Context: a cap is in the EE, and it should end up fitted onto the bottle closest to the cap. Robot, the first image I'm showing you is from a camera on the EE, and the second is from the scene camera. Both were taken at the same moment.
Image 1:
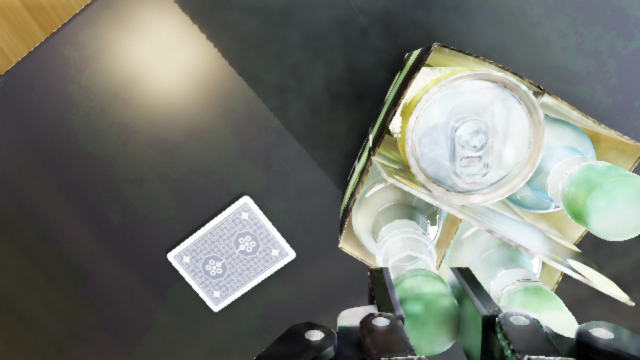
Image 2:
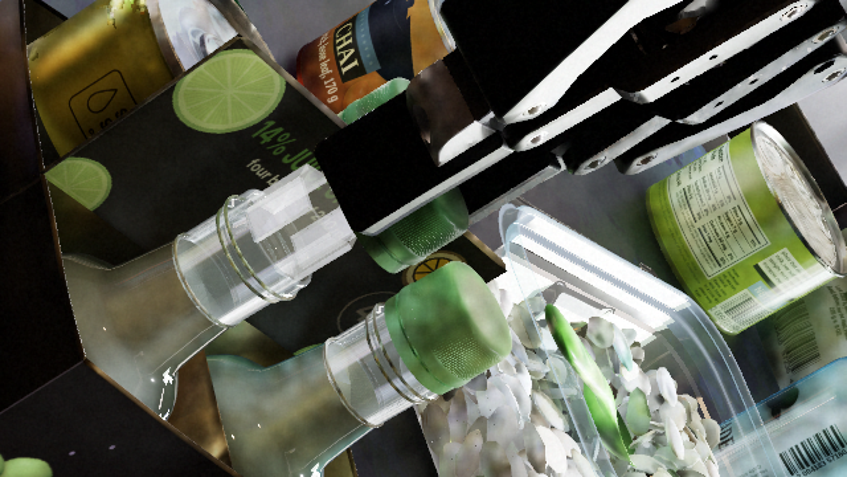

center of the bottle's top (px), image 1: [410, 275]
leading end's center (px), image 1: [416, 298]
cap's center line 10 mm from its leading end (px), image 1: [421, 311]
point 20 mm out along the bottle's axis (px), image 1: [416, 301]
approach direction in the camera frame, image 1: [0.09, -0.24, 0.97]
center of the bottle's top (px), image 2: [329, 206]
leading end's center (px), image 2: [366, 222]
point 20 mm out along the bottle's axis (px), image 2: [404, 159]
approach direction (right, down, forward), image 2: [-0.81, 0.49, 0.33]
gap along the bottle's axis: 5 mm
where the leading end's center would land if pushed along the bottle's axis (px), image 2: [346, 234]
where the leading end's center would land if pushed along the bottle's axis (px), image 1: [415, 291]
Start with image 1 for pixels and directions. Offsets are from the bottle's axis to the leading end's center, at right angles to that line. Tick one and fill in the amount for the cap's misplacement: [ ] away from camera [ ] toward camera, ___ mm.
Away from camera, 7 mm
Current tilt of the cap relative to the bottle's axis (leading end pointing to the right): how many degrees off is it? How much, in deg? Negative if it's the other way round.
-4
